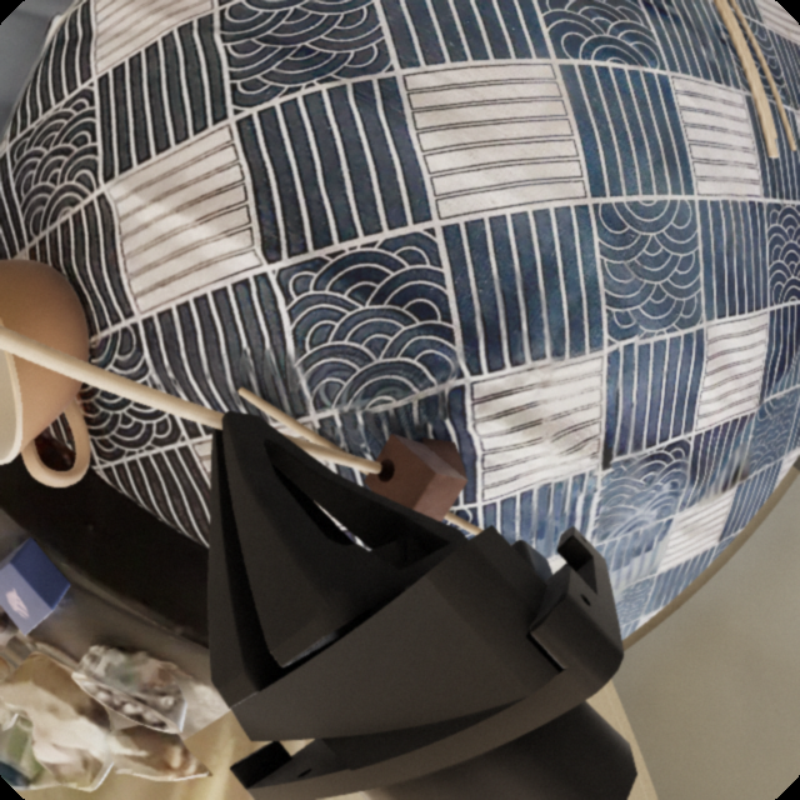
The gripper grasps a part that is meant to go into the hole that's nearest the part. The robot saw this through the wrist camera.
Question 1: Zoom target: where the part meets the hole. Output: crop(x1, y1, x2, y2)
crop(290, 390, 420, 520)
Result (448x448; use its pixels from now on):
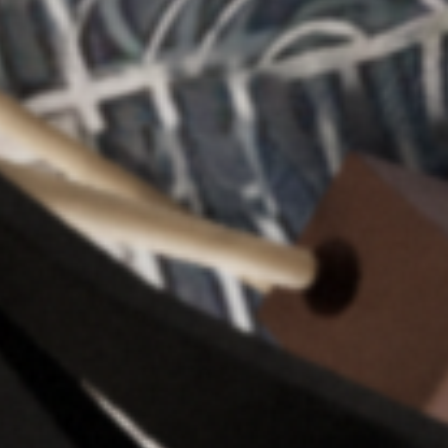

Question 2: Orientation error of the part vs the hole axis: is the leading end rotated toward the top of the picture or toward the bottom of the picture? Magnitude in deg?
1 degree down

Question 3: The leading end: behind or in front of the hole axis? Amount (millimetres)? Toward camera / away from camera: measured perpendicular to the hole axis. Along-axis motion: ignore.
3 mm behind

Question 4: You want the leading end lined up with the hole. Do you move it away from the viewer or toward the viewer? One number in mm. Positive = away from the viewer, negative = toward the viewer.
-3

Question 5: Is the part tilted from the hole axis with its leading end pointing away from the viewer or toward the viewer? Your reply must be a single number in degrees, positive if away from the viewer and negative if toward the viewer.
7

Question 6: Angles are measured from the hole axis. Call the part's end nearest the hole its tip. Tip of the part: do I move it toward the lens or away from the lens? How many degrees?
Toward the lens, 7°

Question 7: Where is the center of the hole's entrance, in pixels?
(330, 277)

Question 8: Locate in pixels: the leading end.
(303, 269)

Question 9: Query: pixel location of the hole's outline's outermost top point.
(340, 237)

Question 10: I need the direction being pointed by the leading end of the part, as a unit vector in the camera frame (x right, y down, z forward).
[0.58, 0.31, 0.75]

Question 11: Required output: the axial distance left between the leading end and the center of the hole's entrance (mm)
2

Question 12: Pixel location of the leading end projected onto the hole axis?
(317, 274)

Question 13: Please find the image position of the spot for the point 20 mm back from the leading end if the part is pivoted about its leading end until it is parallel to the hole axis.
(183, 241)

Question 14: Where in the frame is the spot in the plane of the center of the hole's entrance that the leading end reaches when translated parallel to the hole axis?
(316, 272)

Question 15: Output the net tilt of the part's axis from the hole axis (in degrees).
8
